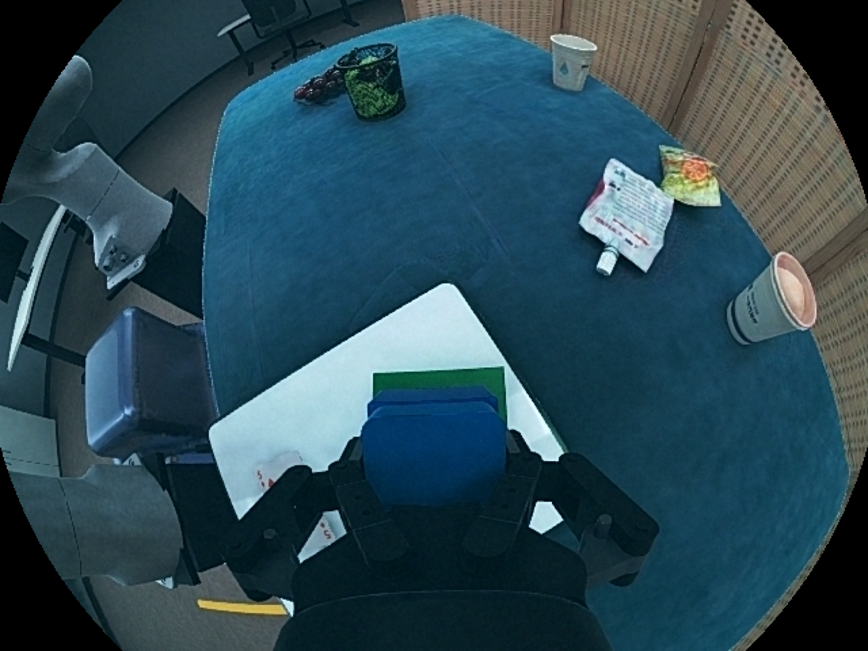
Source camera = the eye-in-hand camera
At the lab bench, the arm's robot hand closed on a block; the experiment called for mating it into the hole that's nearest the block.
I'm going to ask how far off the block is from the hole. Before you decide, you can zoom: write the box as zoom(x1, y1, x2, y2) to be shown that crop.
zoom(330, 360, 510, 540)
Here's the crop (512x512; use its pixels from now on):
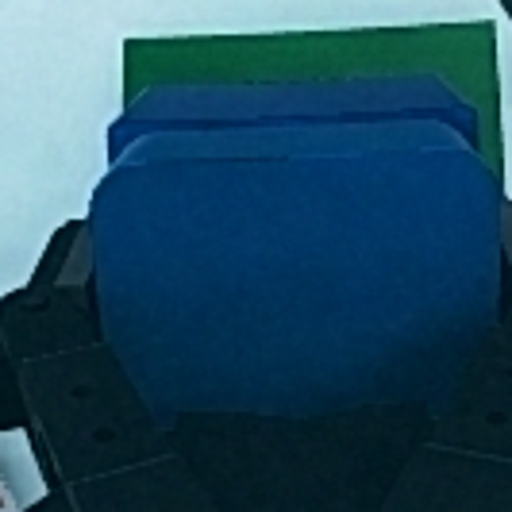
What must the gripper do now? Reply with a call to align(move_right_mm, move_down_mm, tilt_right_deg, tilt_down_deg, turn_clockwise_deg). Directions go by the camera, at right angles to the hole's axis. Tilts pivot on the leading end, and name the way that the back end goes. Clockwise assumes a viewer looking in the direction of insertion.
align(-0.2, -0.3, -7, -17, 0)
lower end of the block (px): (298, 223)
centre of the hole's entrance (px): (308, 220)
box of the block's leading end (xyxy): [142, 72, 445, 354]
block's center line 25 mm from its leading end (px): (299, 265)
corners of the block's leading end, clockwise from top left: (142, 85), (441, 72), (445, 342), (165, 354)
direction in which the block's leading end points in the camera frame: [0.00, 0.03, 1.00]
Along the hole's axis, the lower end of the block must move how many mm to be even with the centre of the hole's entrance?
Can't tell exactly from nearly end-on: probably 12 to 34 mm. A side view would settle it.
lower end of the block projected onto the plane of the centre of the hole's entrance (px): (309, 221)
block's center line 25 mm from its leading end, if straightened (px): (281, 227)
